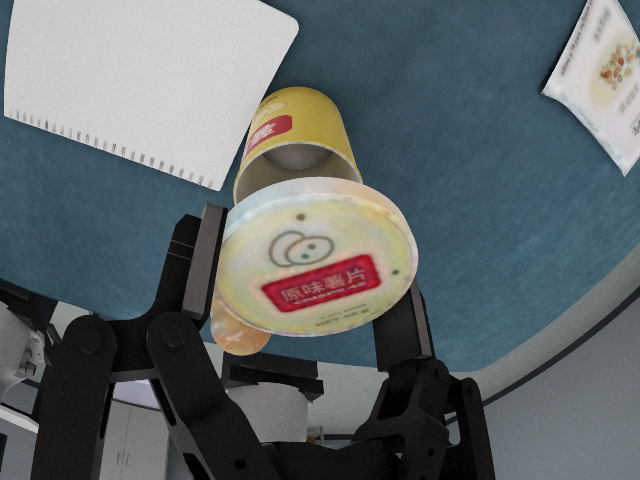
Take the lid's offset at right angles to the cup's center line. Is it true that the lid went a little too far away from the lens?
No
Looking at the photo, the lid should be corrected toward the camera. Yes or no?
No
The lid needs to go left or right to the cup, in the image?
Left
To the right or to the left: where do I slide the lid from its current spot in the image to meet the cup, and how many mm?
To the left, 4 mm
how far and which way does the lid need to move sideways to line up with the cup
4 mm left
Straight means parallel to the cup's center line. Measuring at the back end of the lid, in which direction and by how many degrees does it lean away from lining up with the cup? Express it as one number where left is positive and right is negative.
-1.9°
